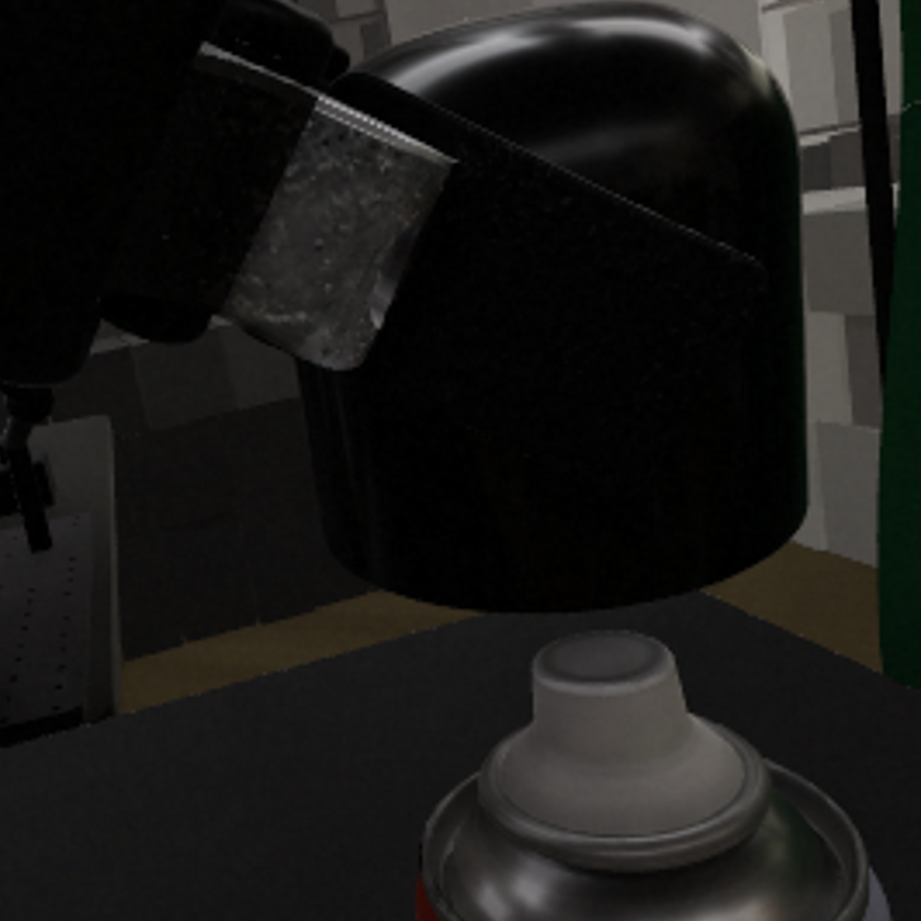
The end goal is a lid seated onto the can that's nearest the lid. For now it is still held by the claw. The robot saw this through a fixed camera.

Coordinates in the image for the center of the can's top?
[600, 655]
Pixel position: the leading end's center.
[548, 496]
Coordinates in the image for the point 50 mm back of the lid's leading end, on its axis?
[505, 46]
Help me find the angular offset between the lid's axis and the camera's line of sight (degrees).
65°
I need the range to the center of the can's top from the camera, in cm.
13.2 cm
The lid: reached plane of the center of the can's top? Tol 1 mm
No
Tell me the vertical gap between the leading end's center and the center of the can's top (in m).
0.0182 m
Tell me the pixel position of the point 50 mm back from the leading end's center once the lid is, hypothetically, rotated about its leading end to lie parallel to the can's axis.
[481, 54]
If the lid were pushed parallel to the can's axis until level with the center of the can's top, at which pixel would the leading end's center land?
[569, 640]
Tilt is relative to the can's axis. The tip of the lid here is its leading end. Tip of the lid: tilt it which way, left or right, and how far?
3° to the right
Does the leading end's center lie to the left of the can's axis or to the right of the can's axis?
Left
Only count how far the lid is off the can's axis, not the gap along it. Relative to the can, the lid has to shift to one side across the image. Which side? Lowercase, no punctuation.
right
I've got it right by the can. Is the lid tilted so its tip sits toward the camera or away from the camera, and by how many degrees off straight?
Tip away from the camera, 8°
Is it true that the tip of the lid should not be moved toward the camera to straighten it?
No
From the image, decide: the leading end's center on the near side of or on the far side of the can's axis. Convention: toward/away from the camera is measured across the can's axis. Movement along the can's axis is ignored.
Far side
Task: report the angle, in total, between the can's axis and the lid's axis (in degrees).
8°
